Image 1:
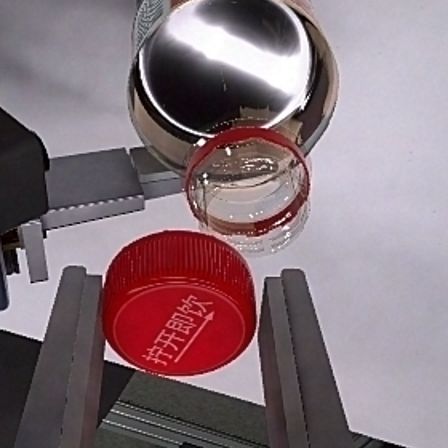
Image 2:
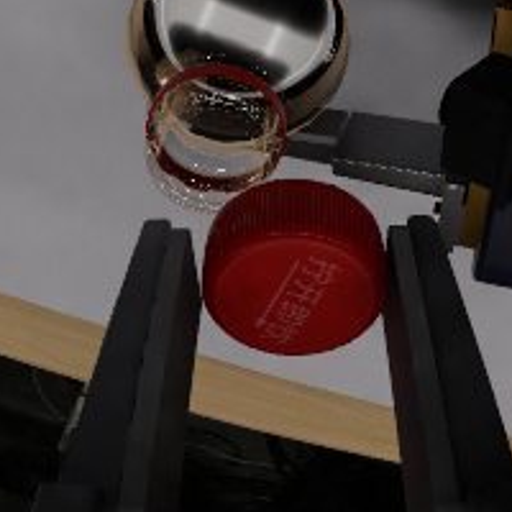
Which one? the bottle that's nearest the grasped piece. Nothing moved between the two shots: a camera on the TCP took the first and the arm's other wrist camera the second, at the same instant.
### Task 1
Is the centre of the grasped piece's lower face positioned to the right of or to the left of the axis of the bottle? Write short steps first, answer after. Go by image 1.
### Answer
Leading end at (178, 284), bottle at (252, 218)
Gap along the axis ≈ 23.2 mm
Pushed straight on, it lands at (176, 213)
Its miss has a component of 75.1 px to the left
Scale that way ≈ 4.38 px/mm
Offset = 75.1 / 4.38 = 17.1 mm
Answer: left
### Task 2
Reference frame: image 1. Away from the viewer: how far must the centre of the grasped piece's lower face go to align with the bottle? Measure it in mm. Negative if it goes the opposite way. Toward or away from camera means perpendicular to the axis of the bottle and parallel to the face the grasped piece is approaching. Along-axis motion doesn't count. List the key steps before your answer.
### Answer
Image 1: leading end at (178, 284), bottle at (252, 218)
Image 2: leading end at (294, 248), bottle at (208, 166)
Let g be the gap along the axis, d the offset away from image 1's camera, and s the offset to the right in image 1
s ≈ -17.1 mm
In image 1 it looks 10.9 mm out along the axis: 0.63 g + 0.77 d + 0.07 s = 10.9
In image 2 it looks 10.6 mm out along the axis: 0.58 g - 0.75 d + 0.32 s = 10.6
Solving: g = 23.3 mm, d = -3.4 mm
Answer: 3.4
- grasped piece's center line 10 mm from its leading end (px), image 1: (178, 321)
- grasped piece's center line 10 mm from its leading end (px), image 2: (294, 290)
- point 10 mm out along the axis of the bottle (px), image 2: (202, 196)
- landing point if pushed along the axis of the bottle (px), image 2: (296, 170)
